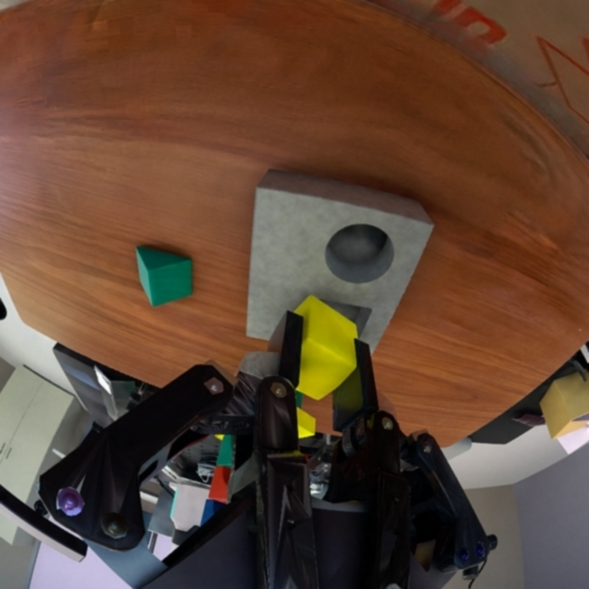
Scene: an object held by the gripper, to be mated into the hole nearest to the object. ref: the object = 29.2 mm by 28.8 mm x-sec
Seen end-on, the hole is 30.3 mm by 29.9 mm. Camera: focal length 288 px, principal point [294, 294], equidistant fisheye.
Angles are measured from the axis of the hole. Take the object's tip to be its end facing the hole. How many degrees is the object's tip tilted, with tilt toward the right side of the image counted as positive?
-2°
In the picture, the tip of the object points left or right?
left
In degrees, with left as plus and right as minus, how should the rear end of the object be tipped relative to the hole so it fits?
+2°
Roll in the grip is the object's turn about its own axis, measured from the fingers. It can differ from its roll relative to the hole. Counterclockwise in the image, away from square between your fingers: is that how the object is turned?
No
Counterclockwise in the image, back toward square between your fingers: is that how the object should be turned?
Yes
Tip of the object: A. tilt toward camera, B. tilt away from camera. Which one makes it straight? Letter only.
A
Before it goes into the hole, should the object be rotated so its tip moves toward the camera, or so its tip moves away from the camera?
It should be rotated so its tip moves toward the camera.
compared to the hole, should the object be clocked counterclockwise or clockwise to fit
counterclockwise
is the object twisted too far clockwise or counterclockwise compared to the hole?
clockwise
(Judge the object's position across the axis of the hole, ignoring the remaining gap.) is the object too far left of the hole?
yes
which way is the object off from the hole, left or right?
left
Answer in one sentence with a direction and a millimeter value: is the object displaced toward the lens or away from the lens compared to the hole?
It is displaced 4.4 mm toward the lens.
